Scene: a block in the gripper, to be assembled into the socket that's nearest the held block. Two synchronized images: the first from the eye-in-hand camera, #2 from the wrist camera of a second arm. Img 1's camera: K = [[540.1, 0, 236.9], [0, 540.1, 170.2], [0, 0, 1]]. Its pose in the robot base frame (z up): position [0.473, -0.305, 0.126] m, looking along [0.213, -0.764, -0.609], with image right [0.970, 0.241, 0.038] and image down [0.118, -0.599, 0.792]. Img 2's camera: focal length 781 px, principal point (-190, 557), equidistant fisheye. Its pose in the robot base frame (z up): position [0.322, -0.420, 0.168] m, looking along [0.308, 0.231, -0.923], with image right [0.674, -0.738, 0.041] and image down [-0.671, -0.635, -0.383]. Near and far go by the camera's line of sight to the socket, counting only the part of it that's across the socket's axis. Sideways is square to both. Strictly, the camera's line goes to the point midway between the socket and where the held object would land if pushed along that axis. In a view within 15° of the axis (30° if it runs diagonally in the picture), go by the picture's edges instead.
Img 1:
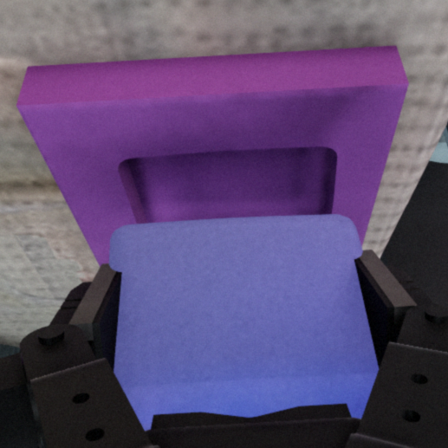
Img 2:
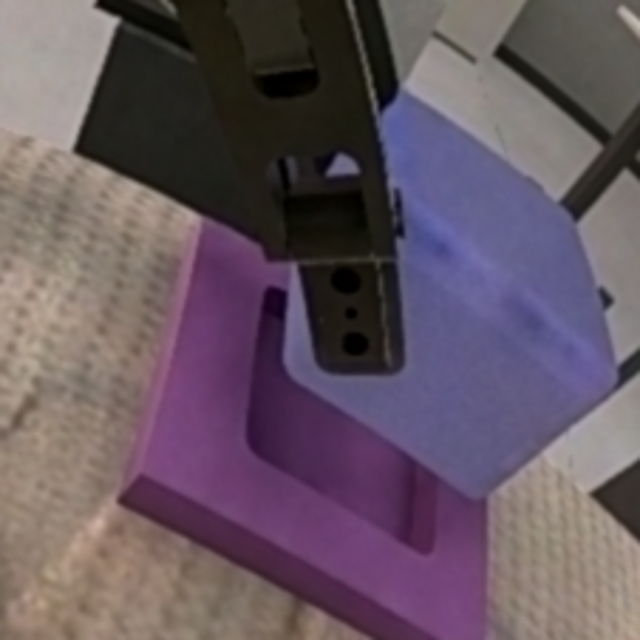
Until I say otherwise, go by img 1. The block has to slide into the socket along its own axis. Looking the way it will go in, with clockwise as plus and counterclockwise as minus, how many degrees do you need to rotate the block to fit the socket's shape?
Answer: -2°
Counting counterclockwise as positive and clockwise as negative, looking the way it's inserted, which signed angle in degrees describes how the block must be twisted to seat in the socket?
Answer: 2°
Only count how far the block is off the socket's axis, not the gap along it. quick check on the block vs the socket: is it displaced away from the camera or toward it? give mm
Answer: toward the camera, 5.0 mm
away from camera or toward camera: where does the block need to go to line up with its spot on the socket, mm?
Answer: away from camera, 5.0 mm
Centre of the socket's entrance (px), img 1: (233, 213)
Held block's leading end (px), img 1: (235, 271)
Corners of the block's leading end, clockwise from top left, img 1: (111, 219), (357, 208), (326, 308), (145, 317)
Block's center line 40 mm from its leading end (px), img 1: (242, 397)
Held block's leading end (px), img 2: (389, 351)
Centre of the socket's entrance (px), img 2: (352, 410)
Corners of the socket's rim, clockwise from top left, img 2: (264, 275), (435, 382), (435, 564), (238, 447)
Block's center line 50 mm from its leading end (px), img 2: (497, 231)
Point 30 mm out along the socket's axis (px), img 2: (410, 352)
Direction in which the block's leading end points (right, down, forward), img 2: [-0.04, 0.39, 0.92]
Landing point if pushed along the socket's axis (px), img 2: (339, 401)
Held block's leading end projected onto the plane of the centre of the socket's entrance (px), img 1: (233, 205)
